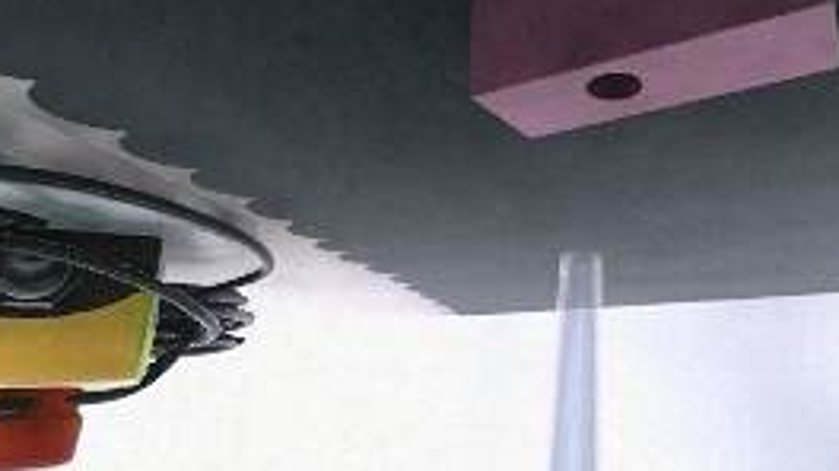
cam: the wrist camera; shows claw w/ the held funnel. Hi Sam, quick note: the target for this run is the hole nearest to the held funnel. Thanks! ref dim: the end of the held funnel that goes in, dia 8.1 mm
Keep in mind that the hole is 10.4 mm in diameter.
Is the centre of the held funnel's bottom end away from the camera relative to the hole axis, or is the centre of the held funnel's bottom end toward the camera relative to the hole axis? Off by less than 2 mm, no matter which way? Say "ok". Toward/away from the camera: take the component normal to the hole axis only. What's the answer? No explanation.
toward

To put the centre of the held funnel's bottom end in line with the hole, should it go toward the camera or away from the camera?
away
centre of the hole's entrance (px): [614, 87]
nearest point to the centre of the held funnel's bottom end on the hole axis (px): [624, 261]

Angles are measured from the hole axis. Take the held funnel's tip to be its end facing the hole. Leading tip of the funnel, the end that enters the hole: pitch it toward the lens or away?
Toward the lens

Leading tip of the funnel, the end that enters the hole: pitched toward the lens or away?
Away
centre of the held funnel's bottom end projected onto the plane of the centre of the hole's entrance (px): [575, 74]
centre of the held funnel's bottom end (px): [581, 257]
